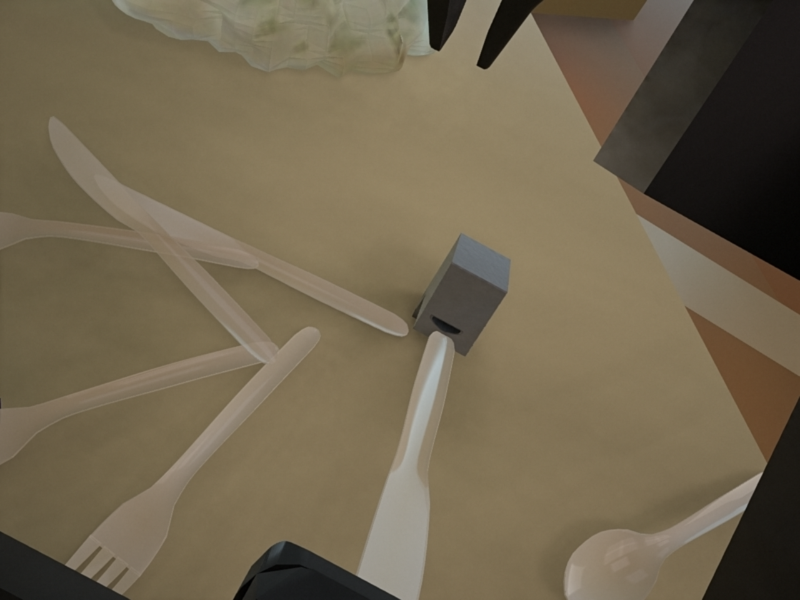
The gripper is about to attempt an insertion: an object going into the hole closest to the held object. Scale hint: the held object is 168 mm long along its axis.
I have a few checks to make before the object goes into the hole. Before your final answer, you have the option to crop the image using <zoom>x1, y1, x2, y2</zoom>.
<zoom>390, 280, 510, 400</zoom>
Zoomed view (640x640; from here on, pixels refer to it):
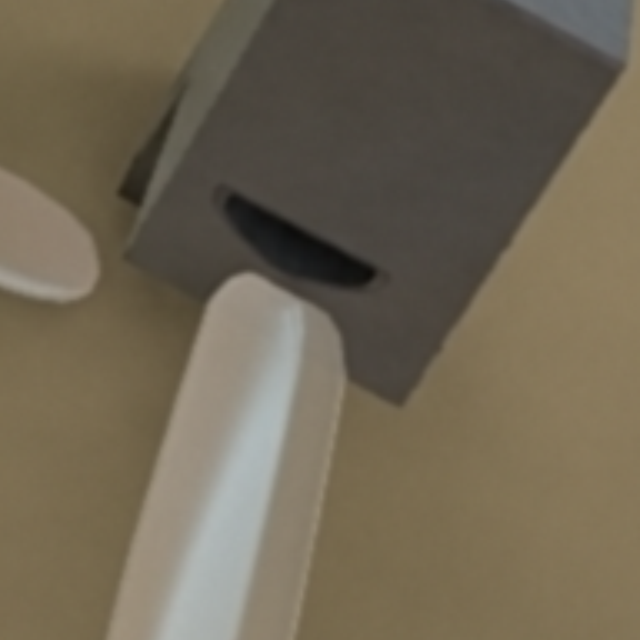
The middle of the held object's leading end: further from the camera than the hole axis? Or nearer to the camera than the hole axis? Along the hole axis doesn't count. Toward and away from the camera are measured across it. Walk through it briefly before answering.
Leading end at (284, 293), hole at (293, 250)
Gap along the axis ≈ 0.6 mm
Pushed straight in, it lands at (285, 289)
Its miss has a component of 39.7 px further from the camera
Scale that way ≈ 11.31 px/mm
Offset = 39.7 / 11.31 = 3.5 mm
=> Further
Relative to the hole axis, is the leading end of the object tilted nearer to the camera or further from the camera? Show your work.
If it were straight, the object would be seen about 29° from end-on
It's seen about 27° from end-on
Its rear end leans 29 - 27 = 2° nearer to the camera, so its leading end points further from the camera
=> Further
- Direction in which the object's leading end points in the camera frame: [0.17, -0.39, 0.91]
